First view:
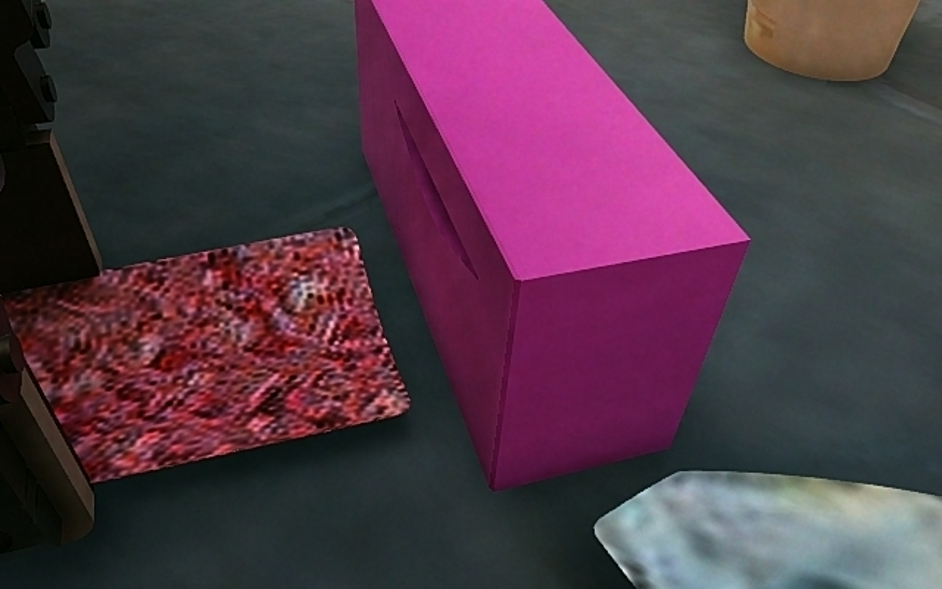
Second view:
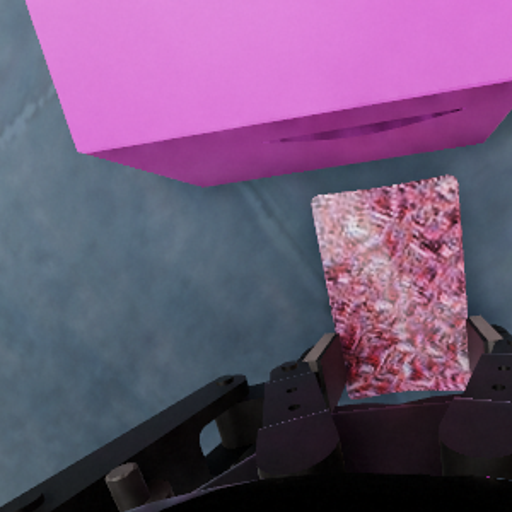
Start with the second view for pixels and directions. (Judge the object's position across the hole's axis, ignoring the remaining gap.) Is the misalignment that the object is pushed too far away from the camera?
Yes

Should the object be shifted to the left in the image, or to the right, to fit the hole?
It should be shifted to the left.

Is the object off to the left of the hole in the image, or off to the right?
It's off to the right.
